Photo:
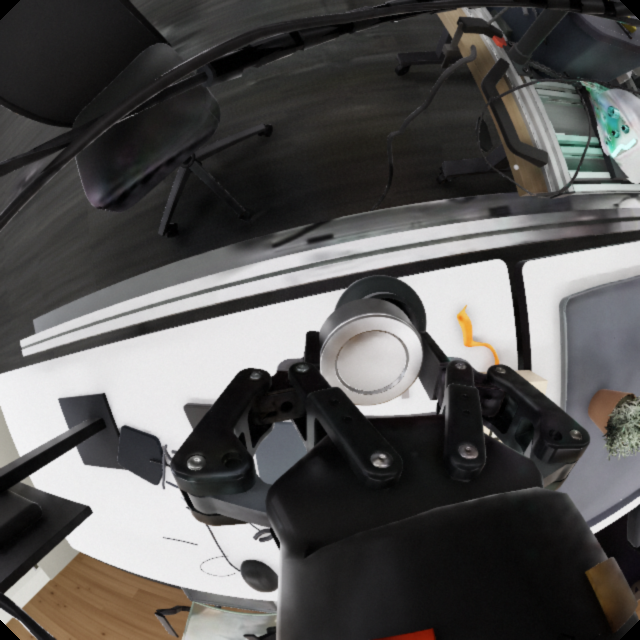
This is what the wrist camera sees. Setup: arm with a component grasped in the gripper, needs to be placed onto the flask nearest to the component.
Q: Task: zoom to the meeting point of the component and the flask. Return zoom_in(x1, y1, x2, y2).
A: zoom_in(250, 210, 470, 430)
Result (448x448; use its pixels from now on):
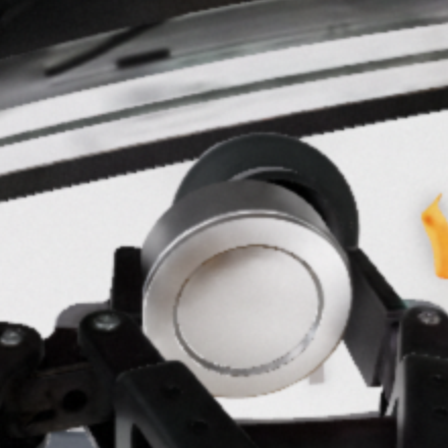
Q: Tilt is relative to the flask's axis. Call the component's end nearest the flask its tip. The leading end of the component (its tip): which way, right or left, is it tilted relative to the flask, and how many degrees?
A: Left, 7°
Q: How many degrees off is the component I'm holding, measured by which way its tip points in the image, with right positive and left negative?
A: -7°
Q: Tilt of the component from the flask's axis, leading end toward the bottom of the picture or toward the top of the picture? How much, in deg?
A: Up, 16°
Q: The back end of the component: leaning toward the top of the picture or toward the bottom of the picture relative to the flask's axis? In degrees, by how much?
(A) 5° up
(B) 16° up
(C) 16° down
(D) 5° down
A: C
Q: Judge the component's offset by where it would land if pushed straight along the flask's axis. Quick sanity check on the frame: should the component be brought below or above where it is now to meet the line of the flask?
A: Above
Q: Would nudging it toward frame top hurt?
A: No
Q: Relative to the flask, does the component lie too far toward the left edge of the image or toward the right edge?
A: It lies too far toward the left edge.
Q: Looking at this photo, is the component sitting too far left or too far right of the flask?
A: It's sitting too far left.
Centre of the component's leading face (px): (237, 273)
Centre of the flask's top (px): (276, 250)
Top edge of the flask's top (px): (278, 169)
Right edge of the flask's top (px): (355, 251)
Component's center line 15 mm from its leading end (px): (245, 300)
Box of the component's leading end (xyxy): [137, 179, 333, 355]
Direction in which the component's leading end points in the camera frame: [-0.01, -0.40, 0.92]
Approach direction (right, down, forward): [0.11, -0.12, 0.99]
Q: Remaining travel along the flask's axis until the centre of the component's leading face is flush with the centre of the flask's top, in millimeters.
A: Unclear when looking along the axis: roughly 10 to 30 mm. A side view would settle it.
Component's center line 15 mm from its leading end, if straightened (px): (239, 285)
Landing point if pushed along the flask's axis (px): (235, 264)
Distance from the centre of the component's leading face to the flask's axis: 13.3 mm
